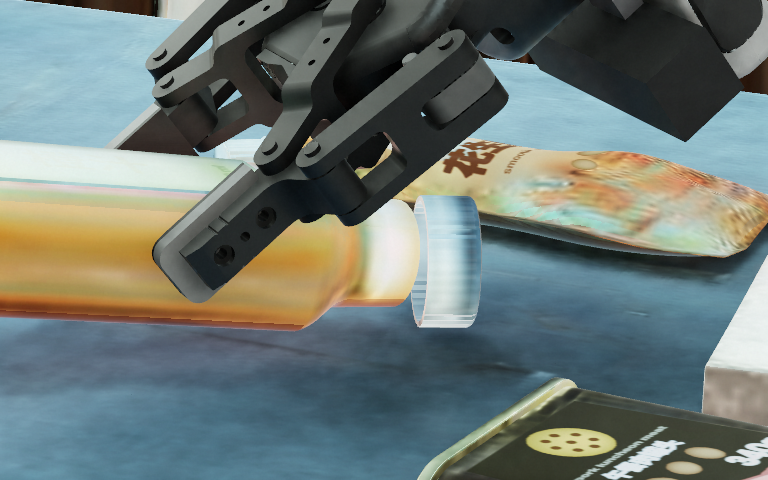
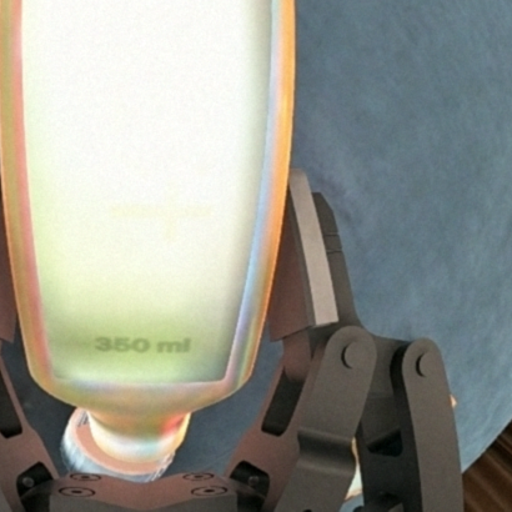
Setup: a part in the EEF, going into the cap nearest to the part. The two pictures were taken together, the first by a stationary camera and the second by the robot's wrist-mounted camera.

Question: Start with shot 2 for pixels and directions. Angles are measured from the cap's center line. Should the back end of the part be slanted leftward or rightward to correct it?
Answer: It should be slanted rightward.
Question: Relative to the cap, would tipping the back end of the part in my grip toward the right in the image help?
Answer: Yes
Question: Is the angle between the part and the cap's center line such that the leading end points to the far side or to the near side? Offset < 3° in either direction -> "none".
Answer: Far side
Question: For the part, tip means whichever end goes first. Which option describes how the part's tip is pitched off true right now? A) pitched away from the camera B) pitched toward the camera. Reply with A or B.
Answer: A
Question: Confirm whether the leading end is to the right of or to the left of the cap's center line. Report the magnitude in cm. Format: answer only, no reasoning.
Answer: 0.31 cm right
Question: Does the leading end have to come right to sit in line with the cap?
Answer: No
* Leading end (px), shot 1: (394, 253)
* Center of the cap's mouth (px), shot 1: (419, 261)
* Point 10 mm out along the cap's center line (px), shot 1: (386, 260)
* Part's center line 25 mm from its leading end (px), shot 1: (321, 248)
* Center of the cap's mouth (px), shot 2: (124, 433)
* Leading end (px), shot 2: (138, 425)
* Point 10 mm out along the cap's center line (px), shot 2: (133, 416)
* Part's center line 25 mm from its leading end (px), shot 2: (139, 381)
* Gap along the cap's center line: 0.75 cm
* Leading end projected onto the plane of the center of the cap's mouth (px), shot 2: (131, 437)
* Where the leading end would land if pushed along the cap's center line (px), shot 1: (418, 253)
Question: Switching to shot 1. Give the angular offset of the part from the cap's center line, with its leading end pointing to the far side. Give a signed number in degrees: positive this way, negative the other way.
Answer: 20.6
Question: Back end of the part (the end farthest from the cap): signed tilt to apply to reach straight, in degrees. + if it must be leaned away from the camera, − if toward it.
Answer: 20.6°
